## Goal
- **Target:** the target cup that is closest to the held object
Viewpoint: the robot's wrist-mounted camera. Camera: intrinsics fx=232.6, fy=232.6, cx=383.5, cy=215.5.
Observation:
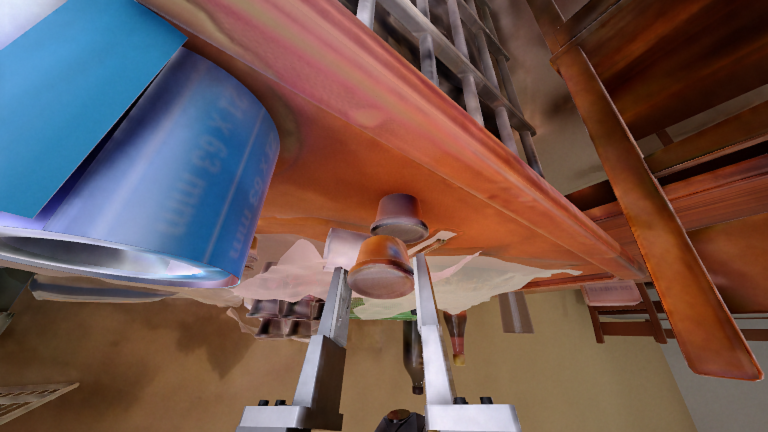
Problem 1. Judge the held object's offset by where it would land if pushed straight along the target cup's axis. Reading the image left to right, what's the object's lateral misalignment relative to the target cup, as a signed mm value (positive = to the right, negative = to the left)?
-10.6 mm

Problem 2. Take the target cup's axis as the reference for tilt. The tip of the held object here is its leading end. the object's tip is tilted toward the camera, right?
no

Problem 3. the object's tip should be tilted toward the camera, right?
yes

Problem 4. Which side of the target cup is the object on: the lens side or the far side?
the lens side

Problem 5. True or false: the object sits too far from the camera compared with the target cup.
False

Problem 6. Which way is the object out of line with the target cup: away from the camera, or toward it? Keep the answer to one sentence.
It is out of line toward the camera.
